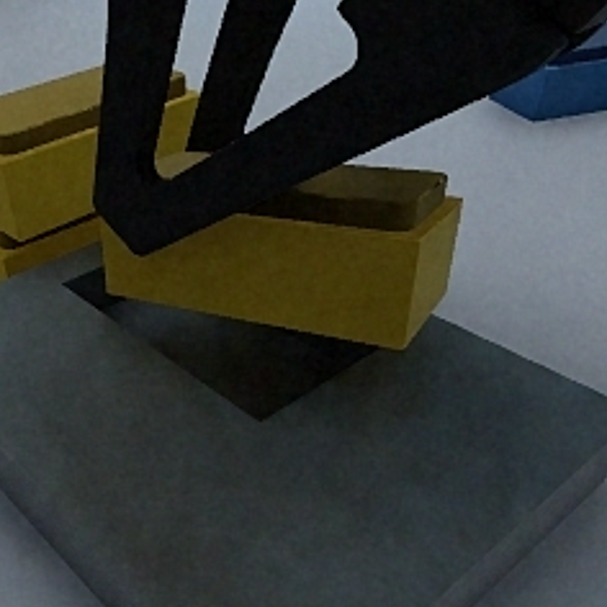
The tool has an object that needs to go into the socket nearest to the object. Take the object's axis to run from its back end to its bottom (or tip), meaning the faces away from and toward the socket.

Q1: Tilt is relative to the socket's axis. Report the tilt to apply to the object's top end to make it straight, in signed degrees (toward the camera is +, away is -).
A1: +11.1°
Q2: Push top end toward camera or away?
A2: toward
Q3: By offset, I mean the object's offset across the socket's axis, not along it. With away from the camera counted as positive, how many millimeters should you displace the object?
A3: 4 mm
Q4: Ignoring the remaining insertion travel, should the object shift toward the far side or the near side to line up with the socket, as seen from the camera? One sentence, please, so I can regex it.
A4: It should shift toward the far side.
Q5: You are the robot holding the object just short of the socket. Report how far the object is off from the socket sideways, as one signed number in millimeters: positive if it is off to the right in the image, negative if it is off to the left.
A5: +13 mm
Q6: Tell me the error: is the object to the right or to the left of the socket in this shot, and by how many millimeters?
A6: To the right, 13 millimeters
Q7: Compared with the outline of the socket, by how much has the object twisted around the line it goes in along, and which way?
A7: Anticlockwise, 20.5°.
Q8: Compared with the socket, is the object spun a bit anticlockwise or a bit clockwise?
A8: anticlockwise
